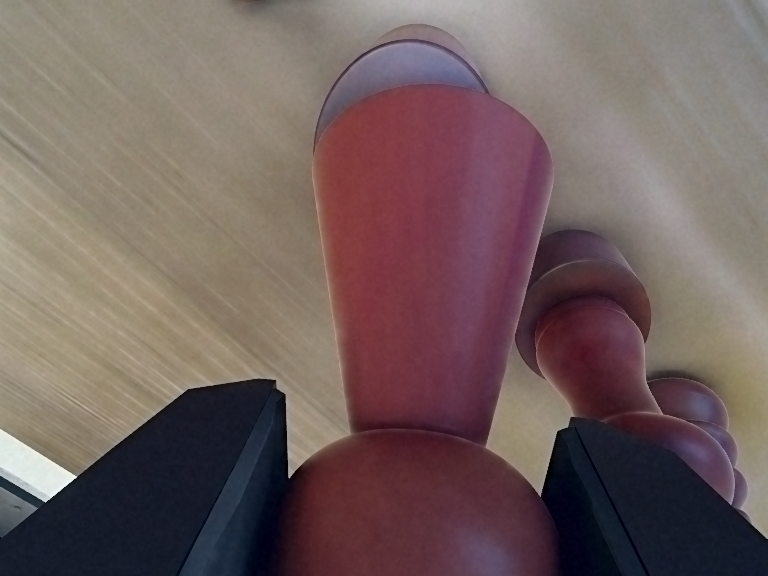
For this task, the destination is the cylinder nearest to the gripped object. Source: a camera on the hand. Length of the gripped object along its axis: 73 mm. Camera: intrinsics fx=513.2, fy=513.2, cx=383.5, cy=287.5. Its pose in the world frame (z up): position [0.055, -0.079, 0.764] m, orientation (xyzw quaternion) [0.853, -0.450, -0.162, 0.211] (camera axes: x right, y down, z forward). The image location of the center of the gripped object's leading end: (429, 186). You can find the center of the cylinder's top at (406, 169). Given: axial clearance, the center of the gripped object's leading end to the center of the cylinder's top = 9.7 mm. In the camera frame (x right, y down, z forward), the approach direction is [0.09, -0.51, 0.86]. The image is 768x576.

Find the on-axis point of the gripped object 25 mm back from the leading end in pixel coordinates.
(419, 318)
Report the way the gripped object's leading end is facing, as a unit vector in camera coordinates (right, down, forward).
[0.10, -0.83, 0.55]
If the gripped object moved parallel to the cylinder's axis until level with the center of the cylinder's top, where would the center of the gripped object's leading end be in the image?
(430, 168)
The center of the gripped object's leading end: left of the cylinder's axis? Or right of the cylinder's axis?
Right
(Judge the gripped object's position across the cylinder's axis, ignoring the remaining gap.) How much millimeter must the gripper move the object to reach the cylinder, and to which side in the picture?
4.2 mm to the left
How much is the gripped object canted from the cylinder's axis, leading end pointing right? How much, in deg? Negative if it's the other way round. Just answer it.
0
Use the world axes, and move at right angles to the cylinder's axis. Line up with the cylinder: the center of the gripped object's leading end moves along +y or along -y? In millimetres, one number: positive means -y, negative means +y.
-3.5
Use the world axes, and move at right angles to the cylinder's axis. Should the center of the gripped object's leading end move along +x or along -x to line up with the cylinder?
-x
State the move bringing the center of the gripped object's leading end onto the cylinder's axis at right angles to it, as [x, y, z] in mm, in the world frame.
[-2.5, 3.5, 0.0]
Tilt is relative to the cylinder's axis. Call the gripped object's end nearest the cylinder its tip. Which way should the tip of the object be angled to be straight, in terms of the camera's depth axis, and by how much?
Away from the camera, 26°
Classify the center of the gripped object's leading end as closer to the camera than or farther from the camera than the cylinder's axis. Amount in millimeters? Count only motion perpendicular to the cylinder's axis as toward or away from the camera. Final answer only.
0.4 mm closer
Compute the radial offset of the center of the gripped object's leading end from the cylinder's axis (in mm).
4.3
